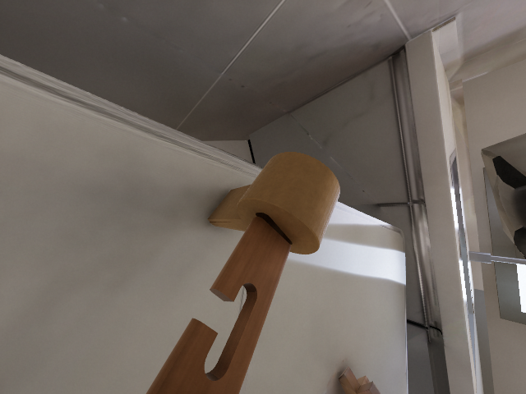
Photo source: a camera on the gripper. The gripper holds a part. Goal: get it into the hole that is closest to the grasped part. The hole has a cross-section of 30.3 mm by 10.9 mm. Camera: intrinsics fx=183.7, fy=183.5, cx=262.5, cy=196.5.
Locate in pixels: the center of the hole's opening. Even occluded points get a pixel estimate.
x=274, y=229
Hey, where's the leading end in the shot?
x=272, y=233
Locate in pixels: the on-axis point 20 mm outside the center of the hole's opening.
x=257, y=260
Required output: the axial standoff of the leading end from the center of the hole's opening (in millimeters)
3.8 mm
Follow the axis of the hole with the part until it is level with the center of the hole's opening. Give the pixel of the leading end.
x=275, y=228
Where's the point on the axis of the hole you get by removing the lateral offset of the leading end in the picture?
x=271, y=234
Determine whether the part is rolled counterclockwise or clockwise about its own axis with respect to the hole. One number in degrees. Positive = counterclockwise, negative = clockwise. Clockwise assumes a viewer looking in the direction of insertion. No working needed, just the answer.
14.3
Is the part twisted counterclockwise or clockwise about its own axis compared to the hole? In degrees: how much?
counterclockwise, 14.3 deg
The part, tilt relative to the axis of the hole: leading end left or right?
left
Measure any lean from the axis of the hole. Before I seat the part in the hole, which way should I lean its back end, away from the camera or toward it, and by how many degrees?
Away from the camera, by 13.1 degrees.
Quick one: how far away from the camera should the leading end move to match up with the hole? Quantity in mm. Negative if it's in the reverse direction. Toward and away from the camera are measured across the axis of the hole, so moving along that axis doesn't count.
1.7
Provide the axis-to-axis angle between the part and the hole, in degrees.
13.4 deg
